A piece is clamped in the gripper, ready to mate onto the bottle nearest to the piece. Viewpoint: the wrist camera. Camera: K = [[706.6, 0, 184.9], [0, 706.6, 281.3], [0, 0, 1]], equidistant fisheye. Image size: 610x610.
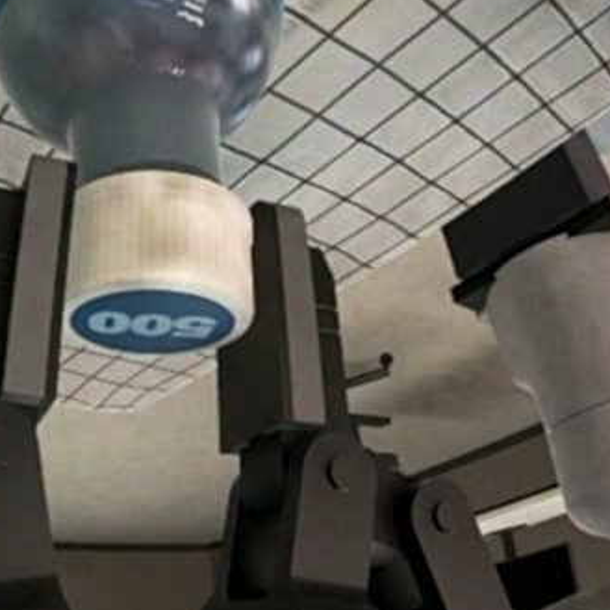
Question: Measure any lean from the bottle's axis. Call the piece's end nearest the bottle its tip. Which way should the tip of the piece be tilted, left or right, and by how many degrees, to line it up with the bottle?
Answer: Left, 5.3 degrees
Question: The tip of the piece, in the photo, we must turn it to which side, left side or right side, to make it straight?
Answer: left
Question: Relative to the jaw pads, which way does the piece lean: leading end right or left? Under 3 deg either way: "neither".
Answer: neither
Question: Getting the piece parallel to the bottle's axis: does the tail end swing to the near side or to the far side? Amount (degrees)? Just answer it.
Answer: near side, 3.2 deg
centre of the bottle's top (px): (150, 209)
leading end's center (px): (153, 226)
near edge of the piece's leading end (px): (147, 170)
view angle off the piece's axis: 59.3 deg
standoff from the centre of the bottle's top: 3.2 mm
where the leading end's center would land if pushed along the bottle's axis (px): (151, 210)
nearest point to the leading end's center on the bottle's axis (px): (151, 225)
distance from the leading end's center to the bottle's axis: 0.4 mm
